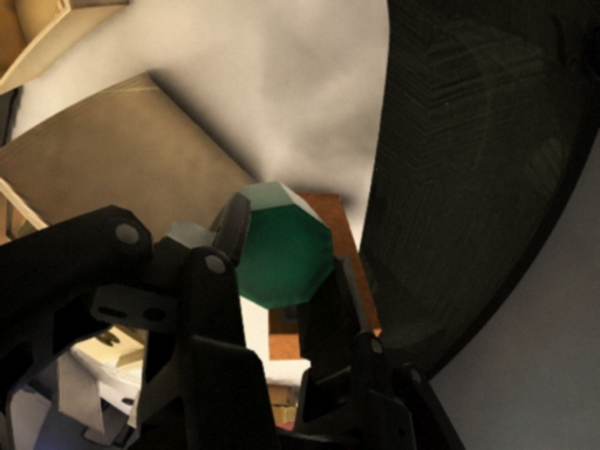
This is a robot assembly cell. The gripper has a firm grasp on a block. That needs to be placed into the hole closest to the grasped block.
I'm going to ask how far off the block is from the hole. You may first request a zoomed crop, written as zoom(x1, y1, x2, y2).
zoom(120, 150, 420, 450)
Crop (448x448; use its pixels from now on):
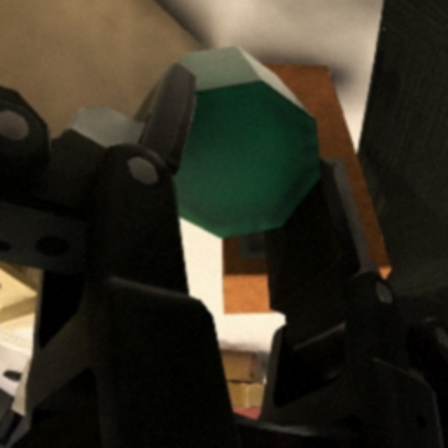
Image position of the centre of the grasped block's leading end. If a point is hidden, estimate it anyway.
(239,192)
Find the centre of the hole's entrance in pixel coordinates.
(298,203)
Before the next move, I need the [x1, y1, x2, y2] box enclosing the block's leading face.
[202, 156, 288, 240]
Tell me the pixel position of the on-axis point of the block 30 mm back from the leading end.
(225,92)
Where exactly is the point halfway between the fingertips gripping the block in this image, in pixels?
(232,139)
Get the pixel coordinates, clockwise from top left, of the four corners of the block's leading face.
(202,166), (258,156), (288,226), (214,240)
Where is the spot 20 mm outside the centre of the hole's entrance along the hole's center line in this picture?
(306,166)
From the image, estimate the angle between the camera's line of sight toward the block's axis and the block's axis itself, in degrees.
59 degrees
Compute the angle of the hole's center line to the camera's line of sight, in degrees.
40 degrees
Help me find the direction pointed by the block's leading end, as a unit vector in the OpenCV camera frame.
[0.10, 0.93, 0.36]
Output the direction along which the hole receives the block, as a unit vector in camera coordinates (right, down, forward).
[-0.09, 0.77, 0.63]
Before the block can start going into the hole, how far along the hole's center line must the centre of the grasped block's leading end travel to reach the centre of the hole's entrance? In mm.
29 mm
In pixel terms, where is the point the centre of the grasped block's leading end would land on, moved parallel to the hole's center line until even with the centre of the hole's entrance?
(236,248)
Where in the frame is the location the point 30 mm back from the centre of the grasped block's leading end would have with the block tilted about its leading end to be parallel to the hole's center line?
(244,110)
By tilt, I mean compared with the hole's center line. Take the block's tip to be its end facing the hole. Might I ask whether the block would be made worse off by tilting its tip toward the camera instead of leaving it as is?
Yes
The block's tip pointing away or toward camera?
toward
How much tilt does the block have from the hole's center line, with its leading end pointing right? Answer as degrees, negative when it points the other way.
+12
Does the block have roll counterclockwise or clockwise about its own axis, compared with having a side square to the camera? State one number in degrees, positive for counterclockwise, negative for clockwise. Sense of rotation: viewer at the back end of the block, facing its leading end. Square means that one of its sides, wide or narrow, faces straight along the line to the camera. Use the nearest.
+4
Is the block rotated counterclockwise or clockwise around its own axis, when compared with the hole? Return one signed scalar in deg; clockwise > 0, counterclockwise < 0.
-7
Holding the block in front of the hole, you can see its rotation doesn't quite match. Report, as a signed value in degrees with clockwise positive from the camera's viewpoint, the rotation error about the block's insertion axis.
-7 degrees
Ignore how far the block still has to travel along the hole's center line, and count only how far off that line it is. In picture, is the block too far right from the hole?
No
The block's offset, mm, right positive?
-19 mm
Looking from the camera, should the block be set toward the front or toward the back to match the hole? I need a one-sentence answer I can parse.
It should be set toward the back.
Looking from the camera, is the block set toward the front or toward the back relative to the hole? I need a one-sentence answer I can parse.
It is set toward the front.
